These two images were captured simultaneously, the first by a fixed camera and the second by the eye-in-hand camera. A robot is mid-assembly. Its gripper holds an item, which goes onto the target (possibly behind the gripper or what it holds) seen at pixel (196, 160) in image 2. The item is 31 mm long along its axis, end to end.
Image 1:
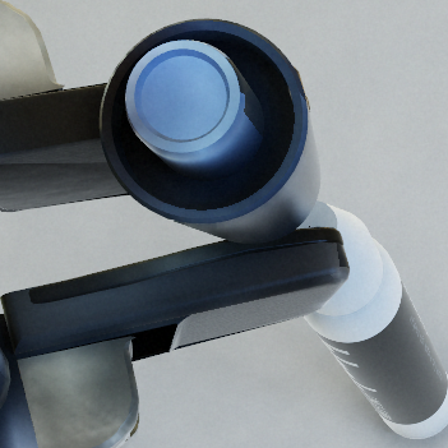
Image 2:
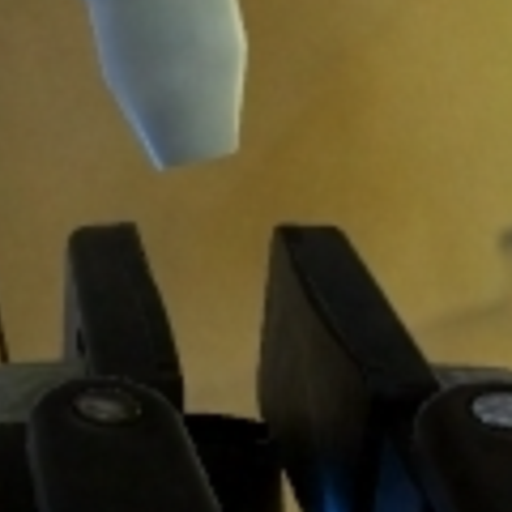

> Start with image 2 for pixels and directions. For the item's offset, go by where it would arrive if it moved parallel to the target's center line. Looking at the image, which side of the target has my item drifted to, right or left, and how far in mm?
Left, 4.9 mm

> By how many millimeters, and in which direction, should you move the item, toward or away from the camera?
1.8 mm away from the camera

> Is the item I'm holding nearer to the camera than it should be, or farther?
It's nearer than it should be.

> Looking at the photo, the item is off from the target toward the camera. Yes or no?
Yes

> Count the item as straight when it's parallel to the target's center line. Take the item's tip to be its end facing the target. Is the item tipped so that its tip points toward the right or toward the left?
Its tip points toward the right.

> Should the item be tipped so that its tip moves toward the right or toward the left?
Its tip should move toward the left.

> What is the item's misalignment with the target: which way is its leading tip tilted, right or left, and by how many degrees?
Right, 14 degrees
